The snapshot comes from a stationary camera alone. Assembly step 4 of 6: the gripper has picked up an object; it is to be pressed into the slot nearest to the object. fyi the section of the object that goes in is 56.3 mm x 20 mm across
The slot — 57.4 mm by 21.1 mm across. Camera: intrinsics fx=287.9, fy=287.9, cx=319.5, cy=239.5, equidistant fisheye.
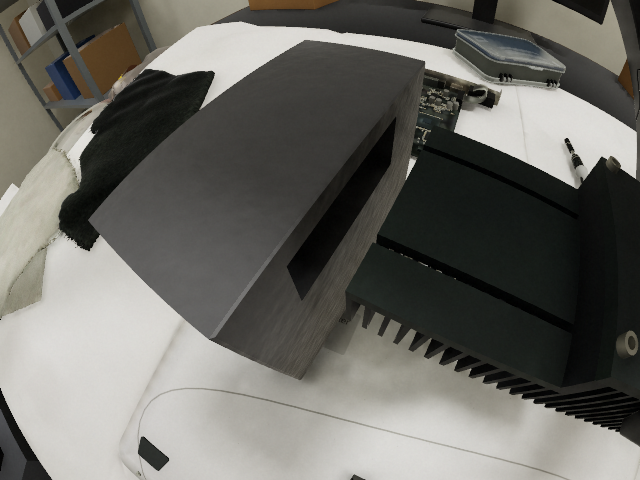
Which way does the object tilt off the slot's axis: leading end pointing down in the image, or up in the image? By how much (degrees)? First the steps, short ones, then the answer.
Leading end at (397, 212)
50 mm back along its center line: (562, 288)
If it were straight, that would be at (560, 292)
The difference has a component of 3.4 px up in the image
At about 3.84 px/mm, that's 3.4 / 3.84 = 0.9 mm
Its tail end leans asin(0.9 / 50) = 1° that way, so its leading end points down in the image
So: Down, 1°

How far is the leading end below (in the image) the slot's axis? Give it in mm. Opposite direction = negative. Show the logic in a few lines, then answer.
Leading end at (397, 212), slot at (354, 200)
Gap along the axis ≈ 12.4 mm
Pushed straight in, it lands at (354, 195)
Its miss has a component of 5.0 px up in the image
Scale that way ≈ 3.68 px/mm
Offset = 5.0 / 3.68 = 1.4 mm
So: -1.4
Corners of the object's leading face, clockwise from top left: (433, 124), (423, 171), (346, 319), (345, 290)
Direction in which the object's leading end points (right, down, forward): [-0.86, -0.39, 0.34]
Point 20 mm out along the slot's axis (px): (422, 229)
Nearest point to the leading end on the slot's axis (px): (395, 217)
